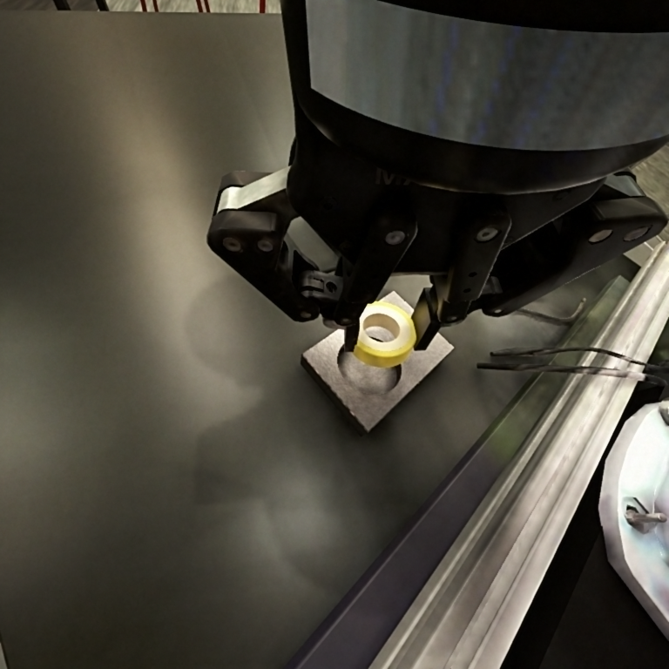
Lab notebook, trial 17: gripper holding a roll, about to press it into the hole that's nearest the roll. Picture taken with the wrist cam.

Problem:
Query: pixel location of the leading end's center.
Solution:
(378, 340)
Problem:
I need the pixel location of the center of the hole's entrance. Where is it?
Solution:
(369, 363)
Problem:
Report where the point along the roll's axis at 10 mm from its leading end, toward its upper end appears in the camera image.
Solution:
(380, 331)
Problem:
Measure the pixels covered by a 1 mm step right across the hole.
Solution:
1.4
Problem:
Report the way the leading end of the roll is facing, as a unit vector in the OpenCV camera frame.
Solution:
[-0.02, 0.53, 0.85]
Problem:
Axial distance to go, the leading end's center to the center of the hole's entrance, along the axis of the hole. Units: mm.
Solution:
15.2 mm
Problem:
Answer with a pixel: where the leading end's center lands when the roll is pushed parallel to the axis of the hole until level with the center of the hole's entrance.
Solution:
(371, 350)
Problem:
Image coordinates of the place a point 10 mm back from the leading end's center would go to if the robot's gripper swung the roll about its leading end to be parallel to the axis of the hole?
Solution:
(382, 332)
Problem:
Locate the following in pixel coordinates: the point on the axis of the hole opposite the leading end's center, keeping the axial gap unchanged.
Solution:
(376, 354)
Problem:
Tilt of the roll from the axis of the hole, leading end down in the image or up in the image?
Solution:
Down
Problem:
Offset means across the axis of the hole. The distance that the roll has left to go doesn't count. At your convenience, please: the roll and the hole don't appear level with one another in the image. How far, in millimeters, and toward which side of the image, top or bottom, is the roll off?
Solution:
Toward the top, 10.5 mm
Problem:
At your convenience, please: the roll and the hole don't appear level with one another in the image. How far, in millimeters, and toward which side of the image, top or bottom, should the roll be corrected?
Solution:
Toward the bottom, 10.5 mm
